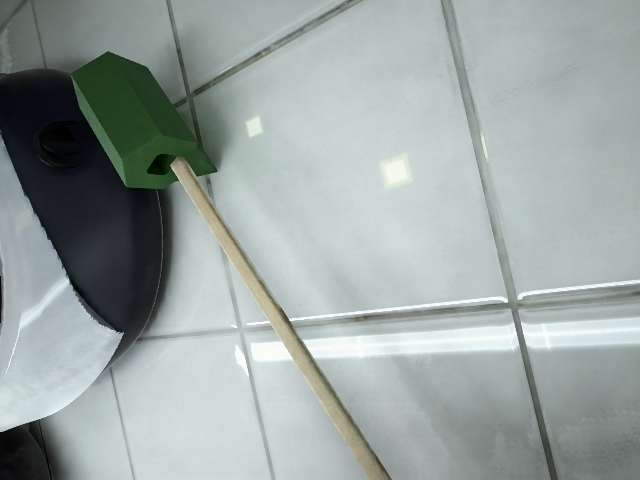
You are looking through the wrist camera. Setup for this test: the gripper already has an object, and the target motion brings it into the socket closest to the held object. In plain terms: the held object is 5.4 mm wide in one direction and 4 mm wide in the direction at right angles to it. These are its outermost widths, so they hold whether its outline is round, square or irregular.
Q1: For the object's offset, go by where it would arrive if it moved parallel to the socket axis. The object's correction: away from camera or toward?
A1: Away from the camera.

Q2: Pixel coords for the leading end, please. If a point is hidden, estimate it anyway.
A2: [177, 162]

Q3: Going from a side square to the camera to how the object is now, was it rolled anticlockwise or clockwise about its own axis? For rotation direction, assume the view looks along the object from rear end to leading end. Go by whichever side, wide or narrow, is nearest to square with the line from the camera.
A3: anticlockwise

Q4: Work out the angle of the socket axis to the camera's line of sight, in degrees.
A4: 54 degrees

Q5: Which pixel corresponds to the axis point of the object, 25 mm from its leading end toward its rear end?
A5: [211, 214]

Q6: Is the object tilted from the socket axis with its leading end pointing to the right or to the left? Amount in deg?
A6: 0 degrees

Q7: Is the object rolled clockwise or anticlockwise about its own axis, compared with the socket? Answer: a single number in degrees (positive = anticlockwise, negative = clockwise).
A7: -6

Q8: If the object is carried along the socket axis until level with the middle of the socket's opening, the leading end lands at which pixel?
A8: [172, 153]

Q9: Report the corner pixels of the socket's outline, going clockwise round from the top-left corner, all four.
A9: [158, 153], [180, 156], [166, 175], [144, 173]

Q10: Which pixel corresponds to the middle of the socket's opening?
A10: [162, 164]

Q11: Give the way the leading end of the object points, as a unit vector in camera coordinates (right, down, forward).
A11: [-0.57, -0.79, 0.21]
